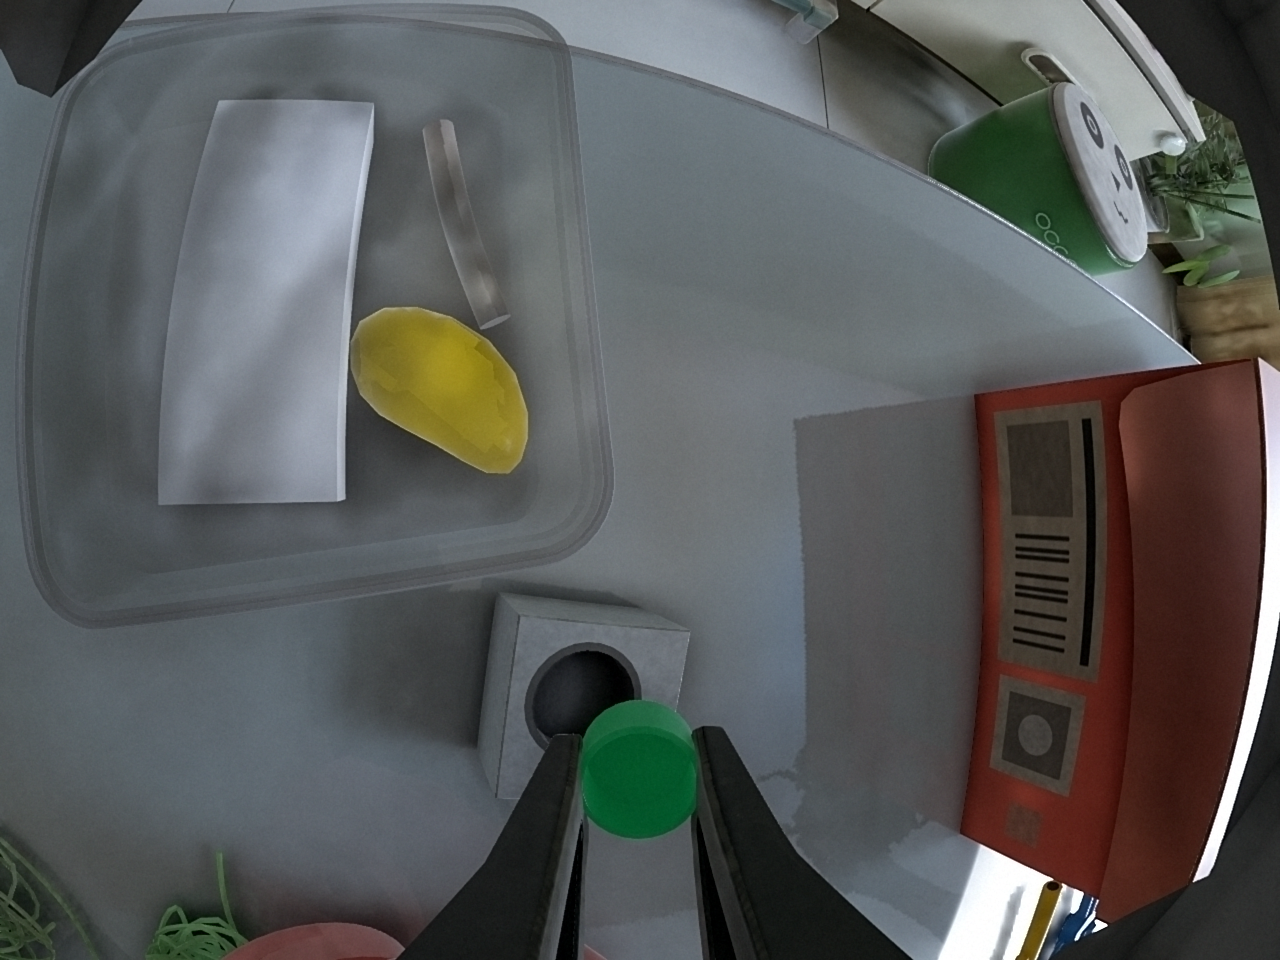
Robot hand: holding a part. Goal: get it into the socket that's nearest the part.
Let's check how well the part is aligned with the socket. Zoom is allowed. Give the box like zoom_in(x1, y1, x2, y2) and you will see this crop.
zoom_in(460, 580, 730, 850)
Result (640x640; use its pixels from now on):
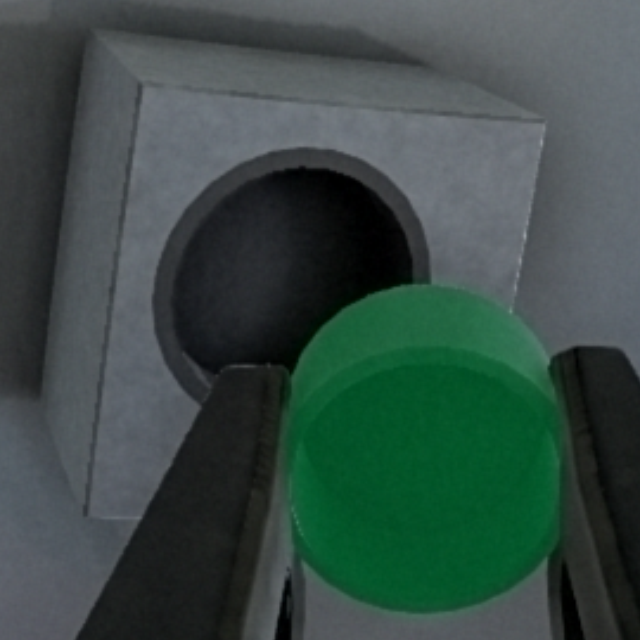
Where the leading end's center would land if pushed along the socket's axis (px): (322, 310)
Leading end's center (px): (423, 412)
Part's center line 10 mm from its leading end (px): (425, 475)
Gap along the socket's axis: 23.2 mm

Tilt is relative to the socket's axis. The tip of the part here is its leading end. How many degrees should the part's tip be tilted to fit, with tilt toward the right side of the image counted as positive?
-22°

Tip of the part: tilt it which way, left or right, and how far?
22° to the left

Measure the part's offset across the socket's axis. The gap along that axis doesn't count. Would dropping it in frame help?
No
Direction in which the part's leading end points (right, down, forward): [-0.02, 0.00, 1.00]
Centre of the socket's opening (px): (295, 294)

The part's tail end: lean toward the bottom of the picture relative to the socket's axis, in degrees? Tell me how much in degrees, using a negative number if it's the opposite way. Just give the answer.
1
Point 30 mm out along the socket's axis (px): (428, 433)
